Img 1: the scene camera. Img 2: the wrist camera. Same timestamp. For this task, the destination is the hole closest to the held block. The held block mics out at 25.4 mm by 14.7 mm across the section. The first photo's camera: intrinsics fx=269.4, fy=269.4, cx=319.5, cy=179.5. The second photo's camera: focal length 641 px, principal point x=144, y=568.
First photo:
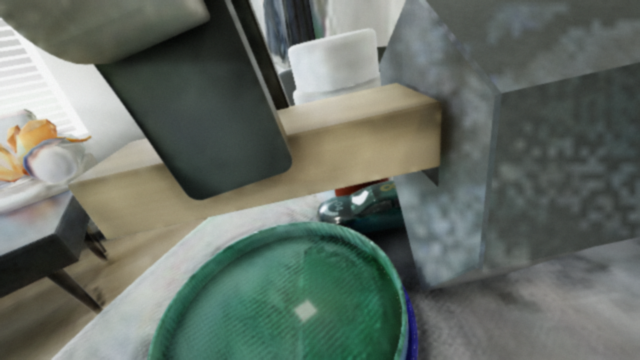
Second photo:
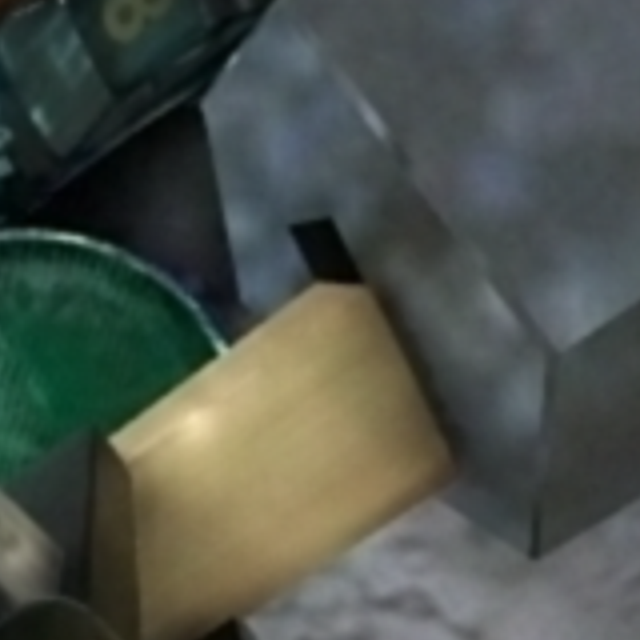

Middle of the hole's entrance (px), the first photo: x=415, y=140
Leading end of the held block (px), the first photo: x=416, y=119
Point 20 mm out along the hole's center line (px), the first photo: x=346, y=155
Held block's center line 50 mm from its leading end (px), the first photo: x=222, y=163
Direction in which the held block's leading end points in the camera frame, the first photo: [0.98, -0.22, 0.00]
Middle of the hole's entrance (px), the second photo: x=357, y=321
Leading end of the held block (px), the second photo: x=390, y=376
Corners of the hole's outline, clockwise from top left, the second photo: x=286, y=225, x=332, y=216, x=431, y=421, x=375, y=397
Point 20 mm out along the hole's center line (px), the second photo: x=224, y=415
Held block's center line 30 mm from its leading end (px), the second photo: x=184, y=521
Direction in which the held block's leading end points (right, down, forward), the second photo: [0.81, -0.56, -0.17]
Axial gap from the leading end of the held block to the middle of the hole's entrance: 2 mm
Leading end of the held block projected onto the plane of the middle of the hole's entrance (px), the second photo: x=403, y=367
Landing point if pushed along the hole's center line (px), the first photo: x=423, y=118
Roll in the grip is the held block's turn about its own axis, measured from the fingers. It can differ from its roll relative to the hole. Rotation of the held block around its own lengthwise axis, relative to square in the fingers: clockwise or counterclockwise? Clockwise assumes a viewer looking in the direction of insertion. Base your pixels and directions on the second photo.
Counterclockwise
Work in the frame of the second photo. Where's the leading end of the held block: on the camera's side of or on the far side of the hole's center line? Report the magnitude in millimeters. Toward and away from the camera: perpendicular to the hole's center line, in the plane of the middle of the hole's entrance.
Camera's side, 6 mm
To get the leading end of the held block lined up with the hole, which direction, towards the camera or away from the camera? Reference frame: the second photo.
Away
